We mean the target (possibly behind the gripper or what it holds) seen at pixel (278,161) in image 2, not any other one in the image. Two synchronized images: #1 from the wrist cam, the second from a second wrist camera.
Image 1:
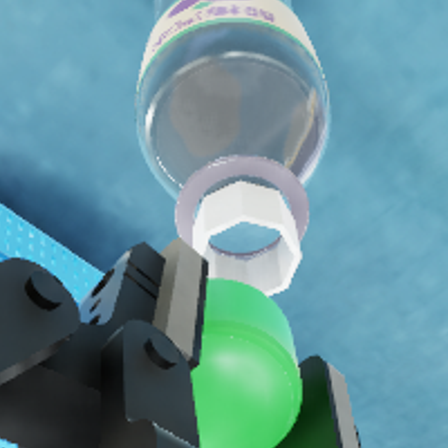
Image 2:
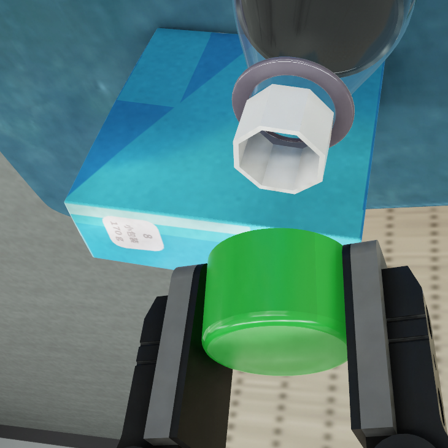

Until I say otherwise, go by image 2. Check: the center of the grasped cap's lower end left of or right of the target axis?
right

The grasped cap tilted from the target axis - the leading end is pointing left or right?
left

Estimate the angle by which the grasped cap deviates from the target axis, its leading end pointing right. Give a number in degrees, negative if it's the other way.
-11.3

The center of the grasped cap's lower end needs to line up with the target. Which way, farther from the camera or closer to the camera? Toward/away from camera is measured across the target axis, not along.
farther

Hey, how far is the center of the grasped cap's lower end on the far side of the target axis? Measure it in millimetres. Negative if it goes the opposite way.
-7

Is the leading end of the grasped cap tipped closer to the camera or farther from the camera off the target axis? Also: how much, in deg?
3.8° closer
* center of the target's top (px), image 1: (246, 261)
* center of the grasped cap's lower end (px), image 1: (214, 349)
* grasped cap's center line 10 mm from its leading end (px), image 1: (215, 375)
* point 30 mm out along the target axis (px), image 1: (255, 345)
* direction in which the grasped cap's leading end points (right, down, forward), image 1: [-0.08, -0.51, 0.86]
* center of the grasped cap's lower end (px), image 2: (279, 265)
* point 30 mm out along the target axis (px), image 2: (253, 257)
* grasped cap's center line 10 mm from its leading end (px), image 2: (279, 309)
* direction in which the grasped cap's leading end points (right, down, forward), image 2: [0.03, -0.82, 0.57]
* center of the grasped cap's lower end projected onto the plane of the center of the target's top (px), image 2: (306, 150)
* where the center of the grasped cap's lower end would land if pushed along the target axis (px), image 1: (211, 249)
